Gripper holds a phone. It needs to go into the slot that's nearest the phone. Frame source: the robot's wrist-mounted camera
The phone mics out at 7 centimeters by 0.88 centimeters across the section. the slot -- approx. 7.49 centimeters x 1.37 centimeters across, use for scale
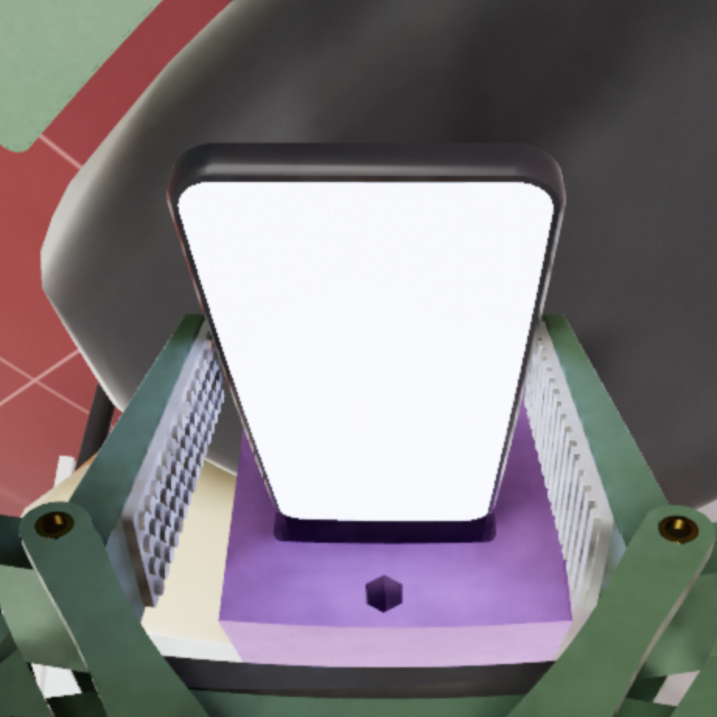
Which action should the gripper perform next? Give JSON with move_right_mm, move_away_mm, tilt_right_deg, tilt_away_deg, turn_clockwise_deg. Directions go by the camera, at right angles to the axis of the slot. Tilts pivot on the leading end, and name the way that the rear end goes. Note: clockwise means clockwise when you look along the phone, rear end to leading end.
{"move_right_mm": -0.2, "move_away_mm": 0.2, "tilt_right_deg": 0, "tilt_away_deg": 6, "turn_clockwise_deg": 0}
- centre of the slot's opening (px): [384, 525]
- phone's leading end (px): [384, 511]
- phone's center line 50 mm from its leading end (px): [380, 448]
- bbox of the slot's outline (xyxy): [272, 506, 496, 541]
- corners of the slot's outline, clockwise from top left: [276, 506], [494, 506], [496, 541], [272, 541]
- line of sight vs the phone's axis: 21°
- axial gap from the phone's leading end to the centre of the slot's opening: 1.1 cm
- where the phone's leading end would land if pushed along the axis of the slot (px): [385, 526]
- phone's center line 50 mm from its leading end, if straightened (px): [380, 432]
